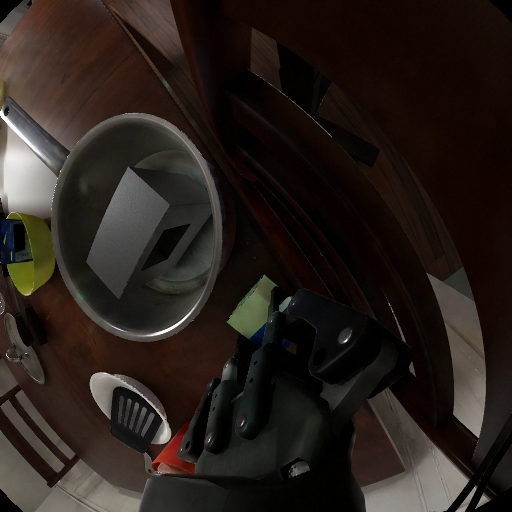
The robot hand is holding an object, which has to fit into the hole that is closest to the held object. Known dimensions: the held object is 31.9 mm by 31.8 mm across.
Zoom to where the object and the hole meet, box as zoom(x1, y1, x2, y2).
zoom(70, 150, 300, 380)
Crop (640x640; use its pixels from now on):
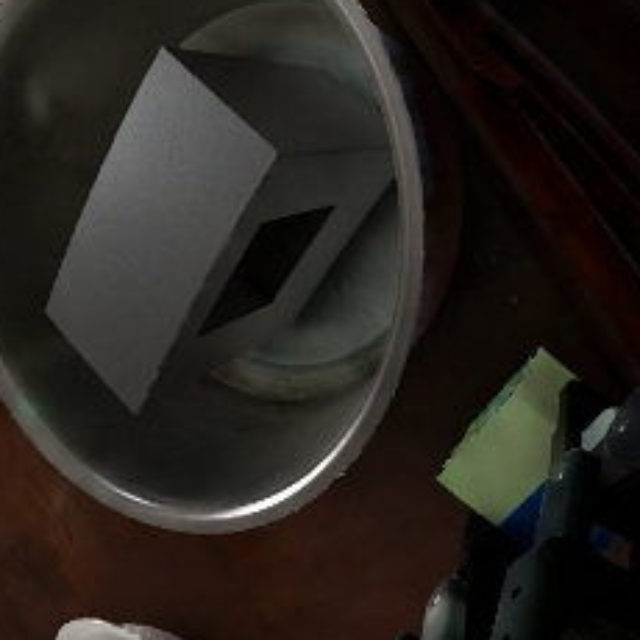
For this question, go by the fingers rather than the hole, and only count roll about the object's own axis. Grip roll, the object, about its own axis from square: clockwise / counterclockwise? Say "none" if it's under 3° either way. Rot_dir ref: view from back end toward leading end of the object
none
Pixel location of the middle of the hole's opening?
[267, 268]
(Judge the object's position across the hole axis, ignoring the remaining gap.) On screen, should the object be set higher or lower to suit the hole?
lower
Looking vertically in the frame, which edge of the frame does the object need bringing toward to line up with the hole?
The bottom edge
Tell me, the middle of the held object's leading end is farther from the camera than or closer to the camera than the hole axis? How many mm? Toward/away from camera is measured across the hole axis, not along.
Hard to tell from this view: somewhere between 2.0 mm farther and 12.0 mm farther. A closer look or another angle would help.
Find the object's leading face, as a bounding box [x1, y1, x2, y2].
[434, 346, 540, 479]
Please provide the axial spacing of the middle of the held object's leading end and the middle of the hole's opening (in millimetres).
65.1
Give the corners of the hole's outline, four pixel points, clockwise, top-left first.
[262, 222], [337, 204], [271, 303], [193, 340]
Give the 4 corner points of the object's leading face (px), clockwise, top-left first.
[540, 346], [514, 393], [434, 479], [471, 423]
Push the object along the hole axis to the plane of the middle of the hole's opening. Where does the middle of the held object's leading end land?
[299, 243]
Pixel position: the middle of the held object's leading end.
[490, 410]
